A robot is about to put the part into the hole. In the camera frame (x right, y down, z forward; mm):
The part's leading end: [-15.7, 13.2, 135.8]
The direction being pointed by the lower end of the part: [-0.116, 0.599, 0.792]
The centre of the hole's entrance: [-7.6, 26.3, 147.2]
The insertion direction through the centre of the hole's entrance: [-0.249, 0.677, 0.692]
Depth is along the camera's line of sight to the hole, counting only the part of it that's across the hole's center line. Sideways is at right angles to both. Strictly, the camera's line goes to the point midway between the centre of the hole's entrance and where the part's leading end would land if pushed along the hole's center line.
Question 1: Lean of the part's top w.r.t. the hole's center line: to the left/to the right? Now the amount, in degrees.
6° left
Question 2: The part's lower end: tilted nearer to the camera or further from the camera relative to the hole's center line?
further
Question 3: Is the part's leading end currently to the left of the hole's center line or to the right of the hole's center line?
left
